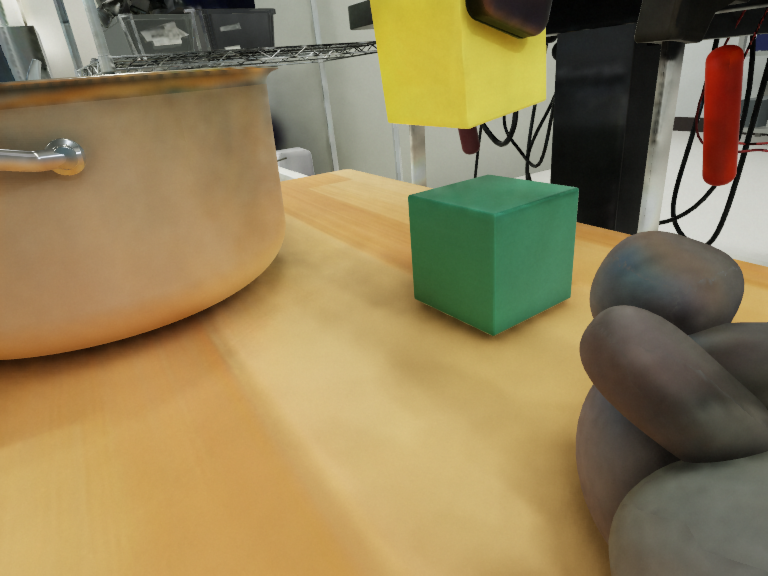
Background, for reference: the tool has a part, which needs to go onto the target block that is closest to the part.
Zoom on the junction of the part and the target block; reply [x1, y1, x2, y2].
[330, 0, 650, 320]
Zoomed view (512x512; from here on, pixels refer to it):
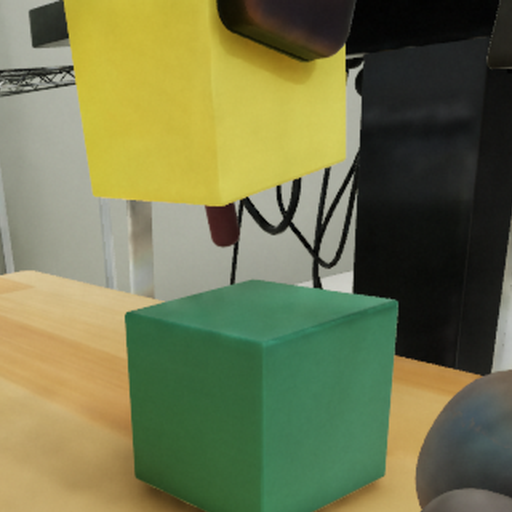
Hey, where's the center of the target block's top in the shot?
(257, 305)
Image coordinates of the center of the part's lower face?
(216, 180)
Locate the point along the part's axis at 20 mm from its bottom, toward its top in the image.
(205, 40)
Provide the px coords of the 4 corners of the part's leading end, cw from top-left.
(91, 197), (212, 158), (347, 161), (221, 208)
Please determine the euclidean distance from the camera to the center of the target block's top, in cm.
12.5 cm
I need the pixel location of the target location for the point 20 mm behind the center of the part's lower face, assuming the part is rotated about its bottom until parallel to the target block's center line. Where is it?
(213, 39)
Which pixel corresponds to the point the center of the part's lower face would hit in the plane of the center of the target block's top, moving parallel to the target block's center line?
(217, 287)
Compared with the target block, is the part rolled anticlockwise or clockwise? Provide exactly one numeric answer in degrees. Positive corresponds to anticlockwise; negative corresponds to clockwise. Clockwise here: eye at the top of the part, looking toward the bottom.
2
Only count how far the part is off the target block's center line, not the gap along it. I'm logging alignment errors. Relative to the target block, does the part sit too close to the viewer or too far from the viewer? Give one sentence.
It sits too far from the viewer.
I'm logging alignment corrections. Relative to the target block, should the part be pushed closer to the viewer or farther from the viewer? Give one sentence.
It should be pushed closer to the viewer.
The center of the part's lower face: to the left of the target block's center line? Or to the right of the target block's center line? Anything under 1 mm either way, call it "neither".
left
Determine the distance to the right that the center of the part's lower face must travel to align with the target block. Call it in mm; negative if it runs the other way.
6.2
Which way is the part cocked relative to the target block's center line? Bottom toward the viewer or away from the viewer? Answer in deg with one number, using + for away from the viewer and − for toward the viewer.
6
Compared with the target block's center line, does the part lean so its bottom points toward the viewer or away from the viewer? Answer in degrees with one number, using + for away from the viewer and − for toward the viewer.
6
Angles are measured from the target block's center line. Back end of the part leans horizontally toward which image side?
Left
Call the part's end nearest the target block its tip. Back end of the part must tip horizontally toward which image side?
Right
